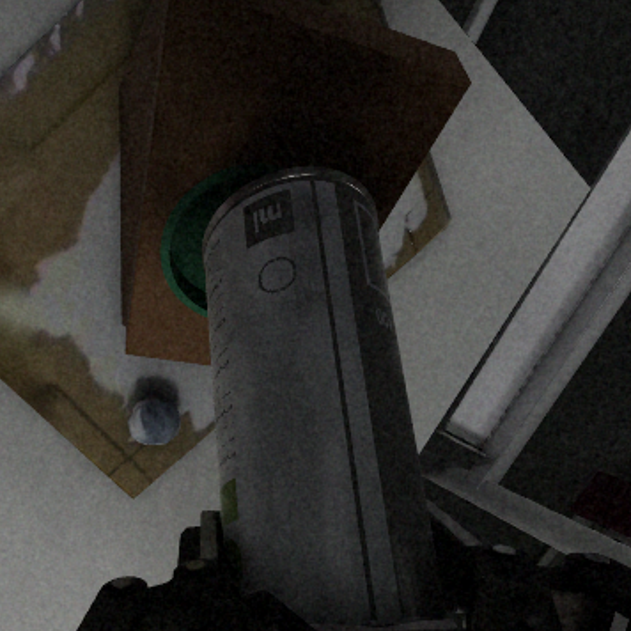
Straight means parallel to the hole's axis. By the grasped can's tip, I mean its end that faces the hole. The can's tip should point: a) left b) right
a

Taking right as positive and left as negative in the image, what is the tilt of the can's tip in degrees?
1.6°

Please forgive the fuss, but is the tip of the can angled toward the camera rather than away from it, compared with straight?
Yes

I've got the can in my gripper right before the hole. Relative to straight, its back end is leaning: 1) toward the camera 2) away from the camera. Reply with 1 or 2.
2

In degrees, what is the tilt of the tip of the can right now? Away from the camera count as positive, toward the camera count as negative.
-10.2°

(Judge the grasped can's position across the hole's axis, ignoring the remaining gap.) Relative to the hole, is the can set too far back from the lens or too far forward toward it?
Too far forward toward the lens, 13 mm.

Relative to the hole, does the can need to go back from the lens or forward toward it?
Back from the lens, 13 mm.

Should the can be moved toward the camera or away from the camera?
away from the camera

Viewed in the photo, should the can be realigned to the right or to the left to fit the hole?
Left

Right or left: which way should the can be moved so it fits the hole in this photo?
left
